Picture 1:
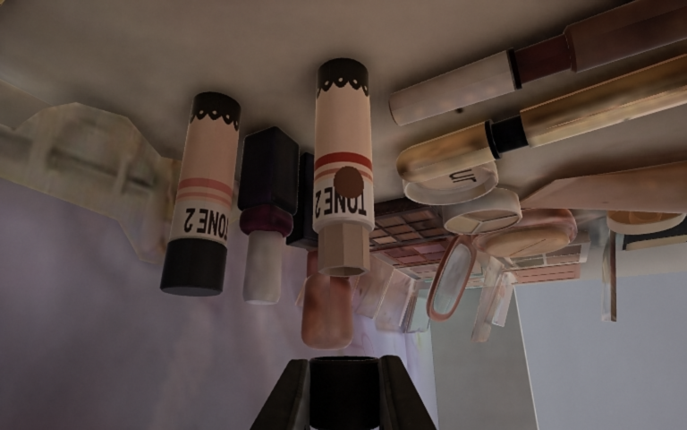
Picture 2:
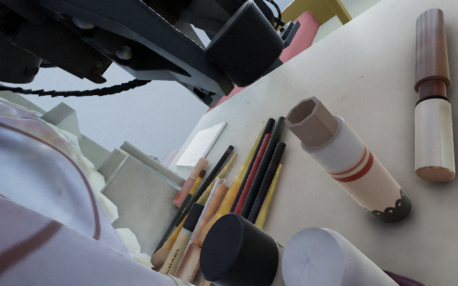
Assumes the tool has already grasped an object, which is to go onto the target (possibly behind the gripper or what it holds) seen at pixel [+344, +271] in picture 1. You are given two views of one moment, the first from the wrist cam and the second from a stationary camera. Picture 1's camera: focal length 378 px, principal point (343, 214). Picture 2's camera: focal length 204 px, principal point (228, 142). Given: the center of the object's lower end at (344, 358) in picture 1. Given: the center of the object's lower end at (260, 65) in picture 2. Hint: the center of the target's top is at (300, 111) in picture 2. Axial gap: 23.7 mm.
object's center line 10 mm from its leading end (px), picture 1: (344, 398)
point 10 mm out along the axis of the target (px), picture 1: (344, 306)
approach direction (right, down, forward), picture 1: [-0.01, -0.93, 0.36]
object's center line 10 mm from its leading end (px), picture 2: (239, 42)
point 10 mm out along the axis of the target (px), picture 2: (284, 93)
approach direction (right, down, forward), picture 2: [0.73, 0.59, 0.35]
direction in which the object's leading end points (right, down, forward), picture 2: [0.70, 0.57, 0.42]
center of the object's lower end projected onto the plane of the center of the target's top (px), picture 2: (303, 112)
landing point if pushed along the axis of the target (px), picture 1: (344, 272)
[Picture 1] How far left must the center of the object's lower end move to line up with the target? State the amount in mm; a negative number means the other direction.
0.0
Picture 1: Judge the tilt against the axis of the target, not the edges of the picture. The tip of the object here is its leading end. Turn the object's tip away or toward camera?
away
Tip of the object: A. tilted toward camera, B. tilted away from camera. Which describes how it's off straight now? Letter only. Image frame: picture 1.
A
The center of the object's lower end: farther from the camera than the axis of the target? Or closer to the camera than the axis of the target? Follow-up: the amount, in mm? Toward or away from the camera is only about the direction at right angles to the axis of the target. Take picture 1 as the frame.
1.5 mm farther
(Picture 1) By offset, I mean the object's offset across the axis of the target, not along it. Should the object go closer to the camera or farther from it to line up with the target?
Closer
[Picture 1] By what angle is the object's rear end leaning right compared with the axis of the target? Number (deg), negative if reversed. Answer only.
0
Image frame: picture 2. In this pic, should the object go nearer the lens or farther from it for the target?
Farther
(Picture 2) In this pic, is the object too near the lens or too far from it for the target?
Too near
